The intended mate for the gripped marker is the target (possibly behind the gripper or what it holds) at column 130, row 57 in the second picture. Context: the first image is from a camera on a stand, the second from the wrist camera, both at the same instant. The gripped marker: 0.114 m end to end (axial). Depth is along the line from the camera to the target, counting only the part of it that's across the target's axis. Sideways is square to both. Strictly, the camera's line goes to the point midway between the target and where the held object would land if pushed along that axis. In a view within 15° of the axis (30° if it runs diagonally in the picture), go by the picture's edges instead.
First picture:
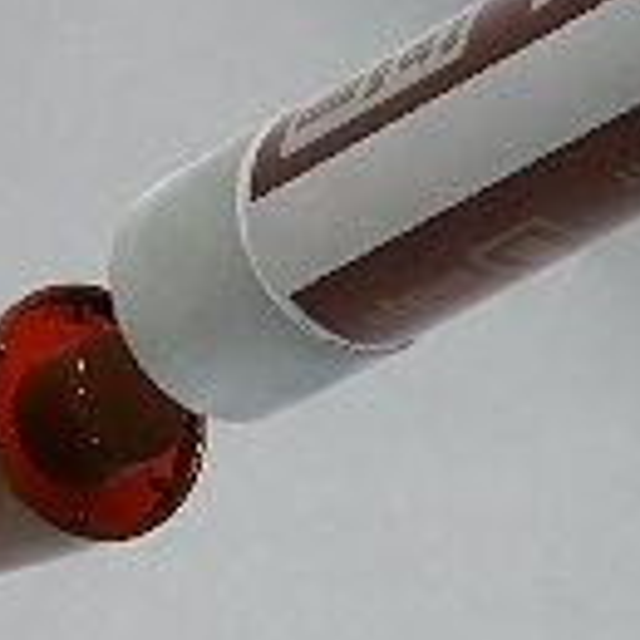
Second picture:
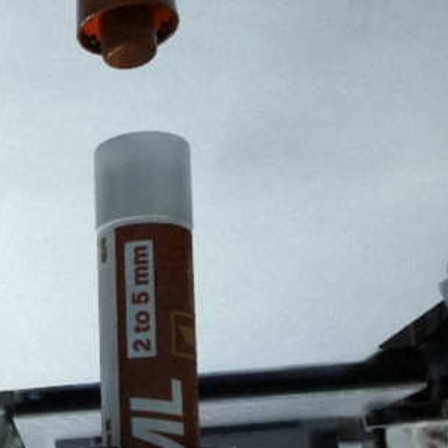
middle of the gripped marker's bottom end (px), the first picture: [216, 300]
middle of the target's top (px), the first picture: [132, 392]
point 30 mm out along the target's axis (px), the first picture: [362, 279]
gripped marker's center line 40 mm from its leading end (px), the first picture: [565, 107]
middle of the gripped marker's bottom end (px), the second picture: [141, 150]
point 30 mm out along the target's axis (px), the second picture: [145, 212]
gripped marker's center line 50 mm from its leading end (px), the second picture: [149, 416]
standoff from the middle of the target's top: 17 mm
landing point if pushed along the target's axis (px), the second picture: [133, 66]
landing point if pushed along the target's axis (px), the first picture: [92, 362]

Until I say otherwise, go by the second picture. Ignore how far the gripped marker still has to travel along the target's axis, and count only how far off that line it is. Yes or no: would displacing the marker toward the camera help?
Yes

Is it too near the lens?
No

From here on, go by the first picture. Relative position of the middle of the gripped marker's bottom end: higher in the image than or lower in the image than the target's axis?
higher

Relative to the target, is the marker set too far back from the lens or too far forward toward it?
Too far forward toward the lens, 2 mm.
